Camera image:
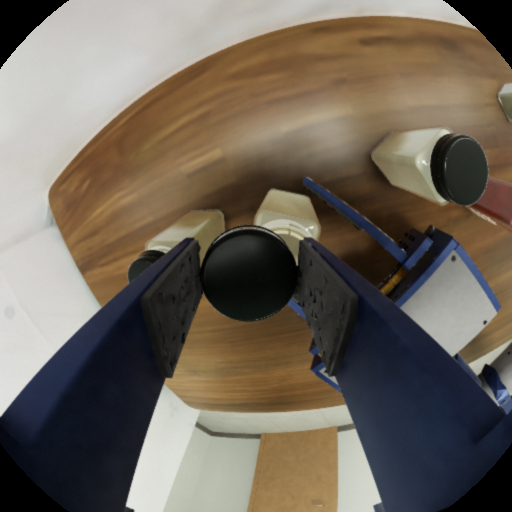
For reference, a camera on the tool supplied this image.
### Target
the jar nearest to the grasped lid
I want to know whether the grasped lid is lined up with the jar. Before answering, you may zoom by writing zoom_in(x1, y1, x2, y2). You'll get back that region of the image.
zoom_in(140, 110, 360, 330)
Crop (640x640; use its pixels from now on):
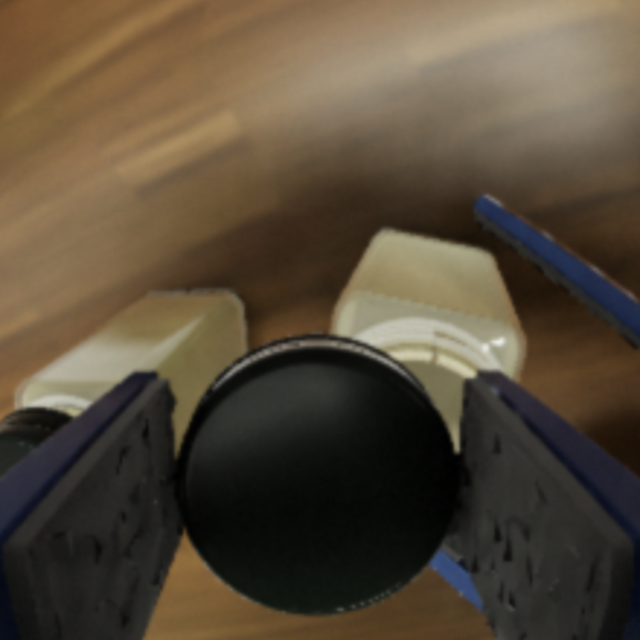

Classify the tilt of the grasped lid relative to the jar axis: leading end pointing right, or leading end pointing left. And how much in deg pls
left, 9 degrees

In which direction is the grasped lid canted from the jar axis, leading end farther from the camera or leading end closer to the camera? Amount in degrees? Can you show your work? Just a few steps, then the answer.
If it were straight, the grasped lid would be seen about 32° from end-on
It's seen about 17° from end-on
Its tail end leans 32 - 17 = 15° closer to the camera, so its leading end points farther from the camera
=> farther, 15 degrees
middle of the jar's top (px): [411, 442]
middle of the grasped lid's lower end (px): [316, 466]
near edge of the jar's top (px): [434, 350]
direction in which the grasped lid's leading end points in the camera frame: [-0.05, -0.23, 0.97]
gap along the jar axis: 17.4 mm
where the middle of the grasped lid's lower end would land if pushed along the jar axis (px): [333, 417]
